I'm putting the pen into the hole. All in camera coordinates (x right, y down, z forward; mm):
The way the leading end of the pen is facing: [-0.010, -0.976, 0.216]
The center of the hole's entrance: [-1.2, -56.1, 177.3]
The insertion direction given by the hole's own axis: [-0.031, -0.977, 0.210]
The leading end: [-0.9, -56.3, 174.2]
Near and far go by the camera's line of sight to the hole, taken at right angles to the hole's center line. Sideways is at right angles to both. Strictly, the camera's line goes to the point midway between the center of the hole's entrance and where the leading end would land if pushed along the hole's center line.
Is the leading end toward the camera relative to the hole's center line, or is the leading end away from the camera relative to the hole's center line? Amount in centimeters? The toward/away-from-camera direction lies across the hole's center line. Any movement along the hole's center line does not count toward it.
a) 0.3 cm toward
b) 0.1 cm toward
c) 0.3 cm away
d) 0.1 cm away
a
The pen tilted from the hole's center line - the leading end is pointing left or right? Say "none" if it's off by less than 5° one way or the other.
none
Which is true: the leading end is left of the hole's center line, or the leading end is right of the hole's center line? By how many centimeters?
0.0 cm
